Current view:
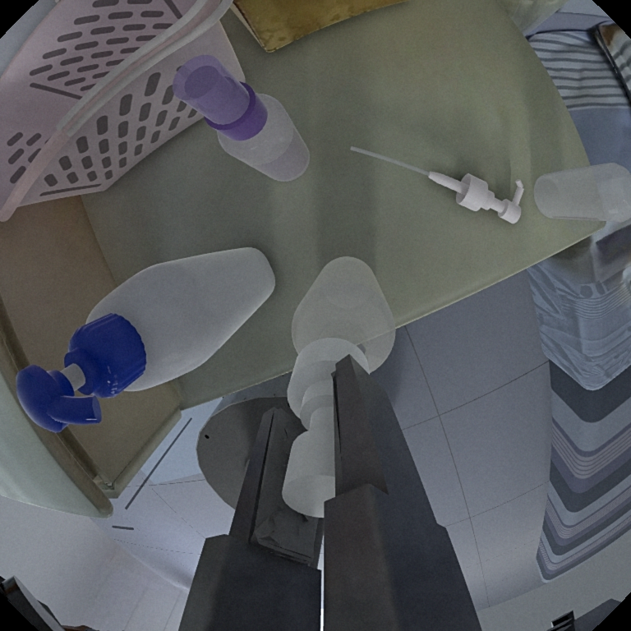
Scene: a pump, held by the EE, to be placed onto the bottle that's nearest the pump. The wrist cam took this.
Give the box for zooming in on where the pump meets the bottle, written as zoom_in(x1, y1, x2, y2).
zoom_in(170, 210, 480, 520)
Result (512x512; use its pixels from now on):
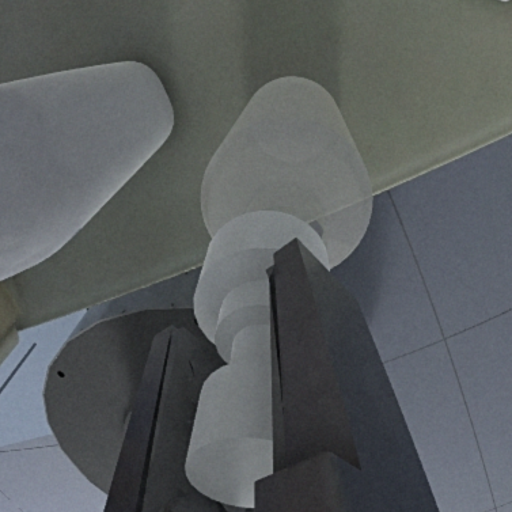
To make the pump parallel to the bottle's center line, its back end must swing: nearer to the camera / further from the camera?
nearer
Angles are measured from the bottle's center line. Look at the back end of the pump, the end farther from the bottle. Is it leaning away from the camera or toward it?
Away
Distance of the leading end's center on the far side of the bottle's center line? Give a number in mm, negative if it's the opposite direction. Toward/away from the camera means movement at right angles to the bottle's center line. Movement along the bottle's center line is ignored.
1.8
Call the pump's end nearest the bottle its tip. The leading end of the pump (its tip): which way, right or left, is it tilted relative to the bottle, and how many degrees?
Left, 3°
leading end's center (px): (266, 265)
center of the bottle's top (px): (284, 222)
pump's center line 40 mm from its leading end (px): (260, 420)
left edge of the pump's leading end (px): (205, 259)
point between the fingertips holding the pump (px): (252, 324)
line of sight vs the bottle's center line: 23 degrees
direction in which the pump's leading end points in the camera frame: [0.07, -0.37, 0.93]
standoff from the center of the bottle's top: 18.4 mm
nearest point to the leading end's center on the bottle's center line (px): (281, 258)
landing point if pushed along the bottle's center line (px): (272, 228)
